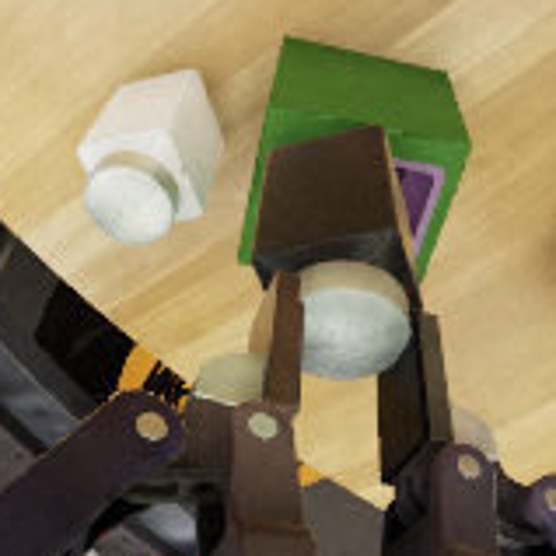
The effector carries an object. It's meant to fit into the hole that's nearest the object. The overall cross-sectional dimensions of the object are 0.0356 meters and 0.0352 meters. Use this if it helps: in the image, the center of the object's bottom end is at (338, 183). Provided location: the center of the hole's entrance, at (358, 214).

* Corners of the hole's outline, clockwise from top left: (308, 149), (436, 174), (402, 270), (284, 249)
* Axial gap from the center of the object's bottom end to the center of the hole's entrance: 5.1 mm
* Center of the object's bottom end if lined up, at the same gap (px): (358, 223)
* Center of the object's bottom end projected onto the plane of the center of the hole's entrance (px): (338, 174)
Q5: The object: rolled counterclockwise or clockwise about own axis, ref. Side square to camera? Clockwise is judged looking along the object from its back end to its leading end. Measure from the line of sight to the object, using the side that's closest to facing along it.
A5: Counterclockwise
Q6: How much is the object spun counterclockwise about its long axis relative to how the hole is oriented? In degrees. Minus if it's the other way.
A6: 28
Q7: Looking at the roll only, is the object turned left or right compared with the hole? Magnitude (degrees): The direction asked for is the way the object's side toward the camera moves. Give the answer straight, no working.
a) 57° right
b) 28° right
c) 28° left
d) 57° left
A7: c
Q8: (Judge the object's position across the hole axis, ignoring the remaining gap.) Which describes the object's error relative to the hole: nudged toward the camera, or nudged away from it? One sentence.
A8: It's nudged toward the camera.
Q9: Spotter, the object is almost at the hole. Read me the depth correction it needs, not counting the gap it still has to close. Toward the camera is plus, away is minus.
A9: -15.3 mm
